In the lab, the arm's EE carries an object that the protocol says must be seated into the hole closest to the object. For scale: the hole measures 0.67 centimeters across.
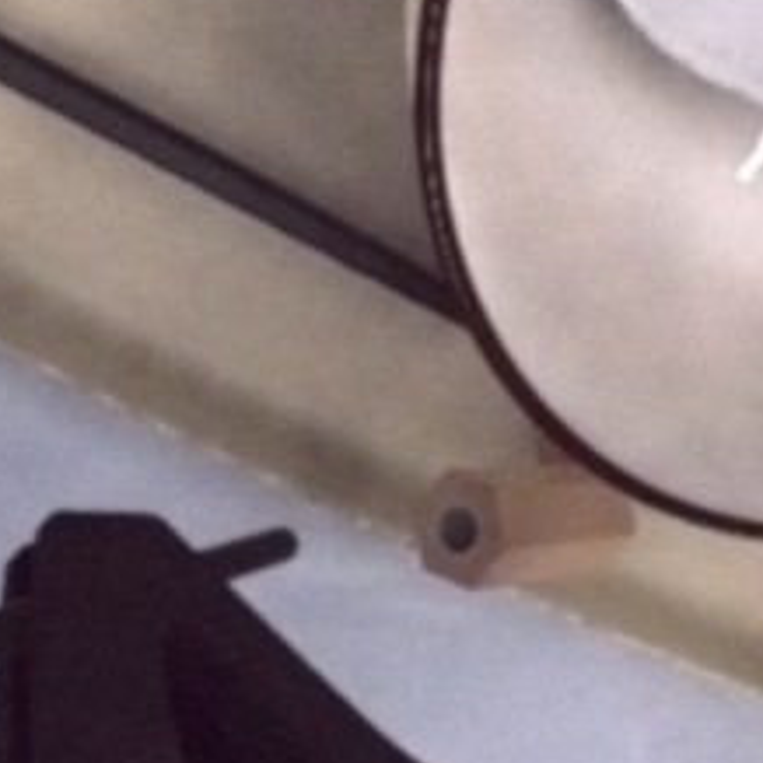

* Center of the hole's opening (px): (458, 529)
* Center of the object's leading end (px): (288, 542)
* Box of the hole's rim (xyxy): [438, 505, 478, 554]
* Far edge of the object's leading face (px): (273, 543)
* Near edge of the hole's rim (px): (478, 528)
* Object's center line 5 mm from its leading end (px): (262, 550)
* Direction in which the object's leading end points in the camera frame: [0.60, -0.03, 0.80]
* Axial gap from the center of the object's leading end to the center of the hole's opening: 0.0331 m
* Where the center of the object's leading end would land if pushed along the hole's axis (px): (458, 529)
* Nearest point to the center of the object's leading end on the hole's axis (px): (288, 542)
